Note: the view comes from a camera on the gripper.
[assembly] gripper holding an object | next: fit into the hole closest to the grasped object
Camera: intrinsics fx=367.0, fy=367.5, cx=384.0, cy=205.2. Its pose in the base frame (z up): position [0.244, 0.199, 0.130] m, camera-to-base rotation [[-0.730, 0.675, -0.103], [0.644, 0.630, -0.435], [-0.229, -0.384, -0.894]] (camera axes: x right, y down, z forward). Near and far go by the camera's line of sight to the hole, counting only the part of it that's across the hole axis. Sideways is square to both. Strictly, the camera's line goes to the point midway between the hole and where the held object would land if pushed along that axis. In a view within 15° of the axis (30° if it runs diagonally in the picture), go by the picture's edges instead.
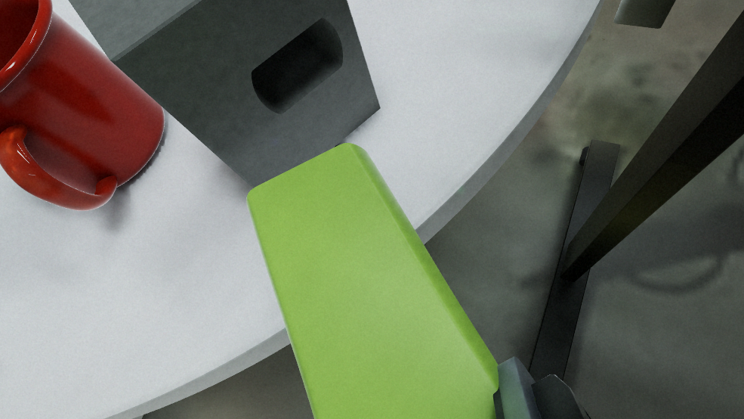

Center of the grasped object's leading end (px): (311, 182)
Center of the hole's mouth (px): (300, 68)
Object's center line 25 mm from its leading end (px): (344, 256)
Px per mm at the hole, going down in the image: 2.4
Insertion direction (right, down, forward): [-0.64, -0.63, 0.44]
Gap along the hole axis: 59 mm
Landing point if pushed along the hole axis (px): (221, 85)
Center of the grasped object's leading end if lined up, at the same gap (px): (394, 148)
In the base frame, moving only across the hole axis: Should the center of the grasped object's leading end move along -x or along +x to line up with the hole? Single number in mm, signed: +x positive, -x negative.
-29
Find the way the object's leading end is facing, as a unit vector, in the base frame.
[-0.28, -0.96, 0.09]
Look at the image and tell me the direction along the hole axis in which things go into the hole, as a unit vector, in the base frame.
[0.00, -1.00, 0.00]
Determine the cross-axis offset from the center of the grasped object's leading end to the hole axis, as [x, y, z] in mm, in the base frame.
[-28.7, 0.0, -17.1]
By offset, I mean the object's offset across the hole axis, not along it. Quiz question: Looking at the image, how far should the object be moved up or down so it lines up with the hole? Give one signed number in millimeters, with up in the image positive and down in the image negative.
+26 mm
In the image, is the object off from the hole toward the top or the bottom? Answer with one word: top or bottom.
bottom
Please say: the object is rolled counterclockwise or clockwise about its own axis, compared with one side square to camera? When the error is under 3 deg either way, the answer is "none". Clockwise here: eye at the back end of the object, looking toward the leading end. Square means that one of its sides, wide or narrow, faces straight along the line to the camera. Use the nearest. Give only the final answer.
Counterclockwise
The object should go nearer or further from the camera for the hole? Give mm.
Further, 21 mm.
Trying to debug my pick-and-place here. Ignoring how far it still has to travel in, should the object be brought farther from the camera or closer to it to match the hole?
Farther
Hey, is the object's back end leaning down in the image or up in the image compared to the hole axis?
Down
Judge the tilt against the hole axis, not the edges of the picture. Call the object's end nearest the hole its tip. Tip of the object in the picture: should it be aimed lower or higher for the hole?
lower
